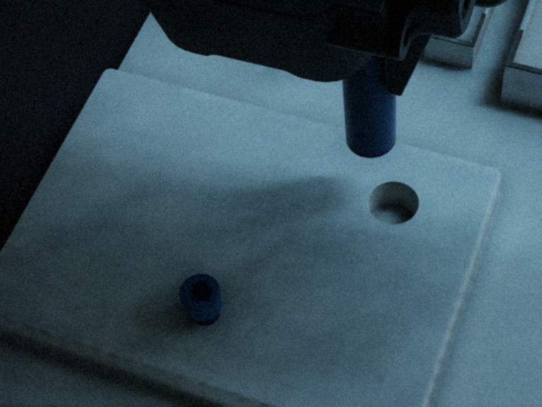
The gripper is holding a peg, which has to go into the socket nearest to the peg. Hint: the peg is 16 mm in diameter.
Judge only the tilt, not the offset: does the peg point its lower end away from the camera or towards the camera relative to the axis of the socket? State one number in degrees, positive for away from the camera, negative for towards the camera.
-0.5
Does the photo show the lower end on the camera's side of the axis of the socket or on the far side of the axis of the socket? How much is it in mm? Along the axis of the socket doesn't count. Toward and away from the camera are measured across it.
far side, 7.7 mm
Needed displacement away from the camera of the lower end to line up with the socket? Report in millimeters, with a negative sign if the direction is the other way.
-7.7
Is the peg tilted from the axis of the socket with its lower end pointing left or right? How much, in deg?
right, 0.6 deg
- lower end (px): (371, 138)
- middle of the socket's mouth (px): (393, 202)
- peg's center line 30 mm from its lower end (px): (369, 78)
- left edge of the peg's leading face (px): (345, 138)
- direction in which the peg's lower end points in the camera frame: [0.09, 0.55, 0.83]
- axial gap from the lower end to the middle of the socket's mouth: 25.8 mm
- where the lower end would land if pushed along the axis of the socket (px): (371, 183)
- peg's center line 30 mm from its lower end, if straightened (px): (370, 79)
